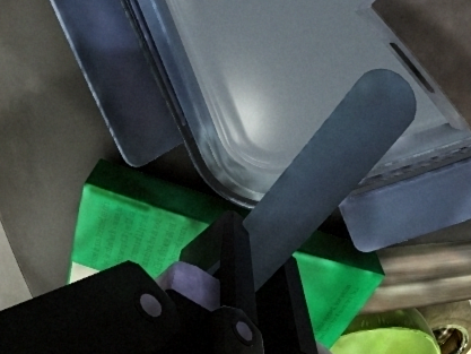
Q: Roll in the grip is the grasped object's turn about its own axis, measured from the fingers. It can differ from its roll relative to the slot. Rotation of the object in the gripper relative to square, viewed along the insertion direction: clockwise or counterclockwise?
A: Counterclockwise

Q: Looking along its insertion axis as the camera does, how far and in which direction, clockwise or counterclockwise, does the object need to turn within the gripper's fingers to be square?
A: It needs to turn 19° clockwise in the fingers.

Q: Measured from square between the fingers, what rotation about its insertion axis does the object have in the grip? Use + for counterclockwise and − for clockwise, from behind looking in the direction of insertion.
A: 19°

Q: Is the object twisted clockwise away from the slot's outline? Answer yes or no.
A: No

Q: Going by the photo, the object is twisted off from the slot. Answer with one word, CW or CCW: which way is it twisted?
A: CCW

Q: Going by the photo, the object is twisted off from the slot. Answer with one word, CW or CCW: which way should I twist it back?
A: CW

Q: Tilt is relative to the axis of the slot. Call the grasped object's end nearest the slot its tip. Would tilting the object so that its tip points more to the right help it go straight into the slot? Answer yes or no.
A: yes

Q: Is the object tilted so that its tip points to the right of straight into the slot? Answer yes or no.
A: no

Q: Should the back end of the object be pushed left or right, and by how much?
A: Left, 3°

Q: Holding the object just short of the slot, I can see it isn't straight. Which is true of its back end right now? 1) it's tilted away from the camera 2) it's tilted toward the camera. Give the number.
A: 2
